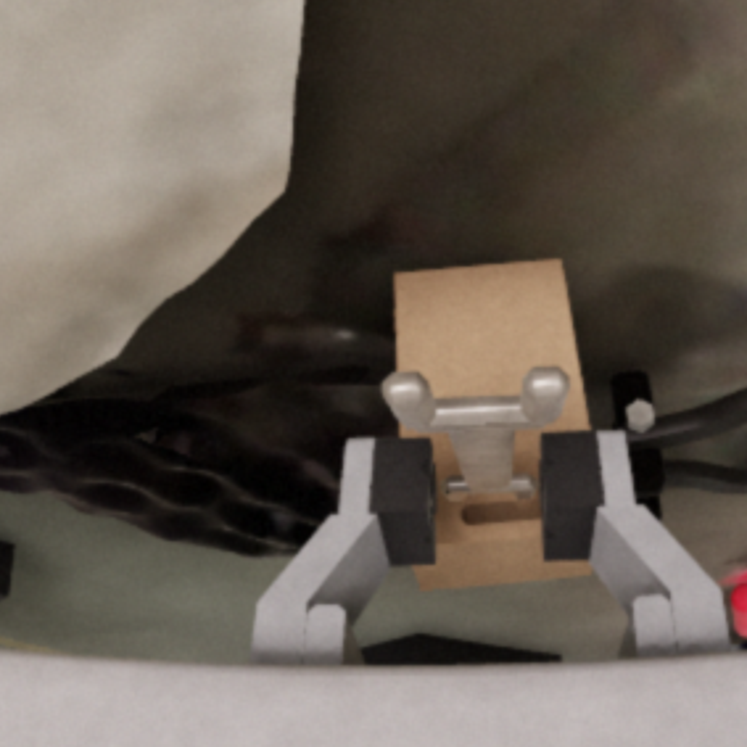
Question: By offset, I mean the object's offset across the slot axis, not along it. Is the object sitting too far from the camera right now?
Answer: Yes

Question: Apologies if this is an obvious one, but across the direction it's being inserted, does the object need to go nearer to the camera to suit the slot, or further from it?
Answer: nearer

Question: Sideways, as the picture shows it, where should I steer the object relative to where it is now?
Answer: Further right

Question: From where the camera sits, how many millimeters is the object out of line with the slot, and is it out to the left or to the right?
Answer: 4 mm, to the left

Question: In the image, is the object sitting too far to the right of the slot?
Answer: No

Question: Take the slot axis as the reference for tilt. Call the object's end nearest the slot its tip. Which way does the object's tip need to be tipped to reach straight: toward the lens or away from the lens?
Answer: Toward the lens, by 15°.

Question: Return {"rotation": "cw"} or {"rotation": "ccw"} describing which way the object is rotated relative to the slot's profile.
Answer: {"rotation": "cw"}

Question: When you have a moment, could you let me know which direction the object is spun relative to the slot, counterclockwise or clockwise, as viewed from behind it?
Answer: Clockwise
